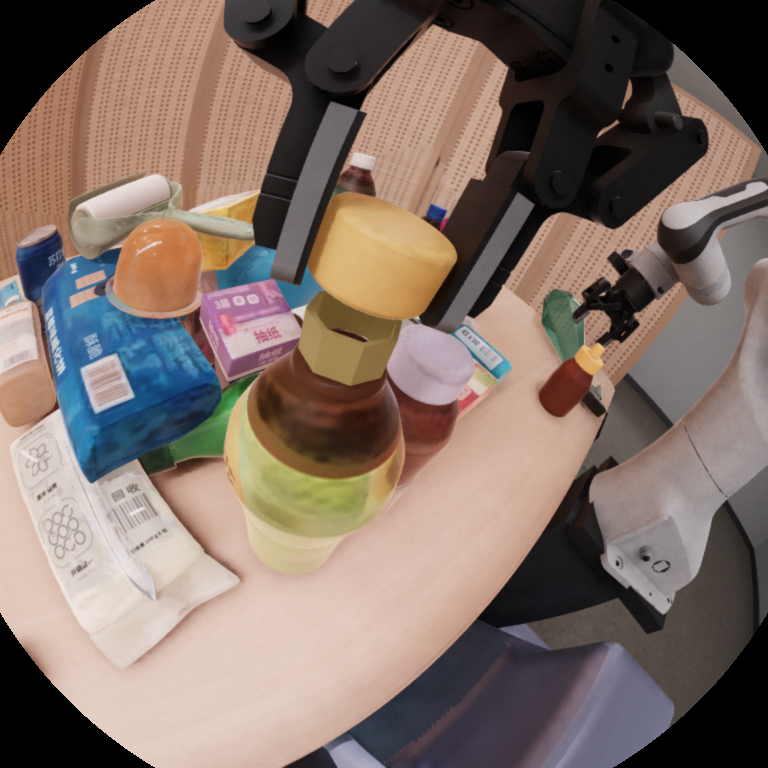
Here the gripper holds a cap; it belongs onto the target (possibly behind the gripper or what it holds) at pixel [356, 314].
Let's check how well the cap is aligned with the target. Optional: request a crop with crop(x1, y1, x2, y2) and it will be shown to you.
crop(260, 200, 480, 420)
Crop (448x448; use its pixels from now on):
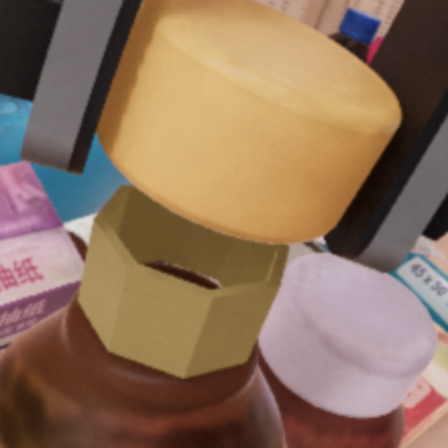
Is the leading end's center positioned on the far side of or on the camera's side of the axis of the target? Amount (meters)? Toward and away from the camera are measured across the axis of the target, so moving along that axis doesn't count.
Far side, 0.0004 m
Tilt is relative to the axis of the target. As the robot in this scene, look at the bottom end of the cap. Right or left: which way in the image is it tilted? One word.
left
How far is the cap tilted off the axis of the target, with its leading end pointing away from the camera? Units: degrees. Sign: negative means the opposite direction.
+2.4
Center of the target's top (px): [196, 232]
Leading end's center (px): [219, 161]
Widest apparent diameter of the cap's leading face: 263 px
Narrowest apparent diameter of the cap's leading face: 120 px
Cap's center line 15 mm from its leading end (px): [276, 52]
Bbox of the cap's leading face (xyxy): [92, 94, 335, 250]
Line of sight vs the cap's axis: 63.5°
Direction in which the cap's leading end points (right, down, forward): [-0.42, 0.61, 0.67]
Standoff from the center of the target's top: 0.0100 m
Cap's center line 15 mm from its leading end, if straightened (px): [261, 44]
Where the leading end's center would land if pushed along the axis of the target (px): [196, 230]
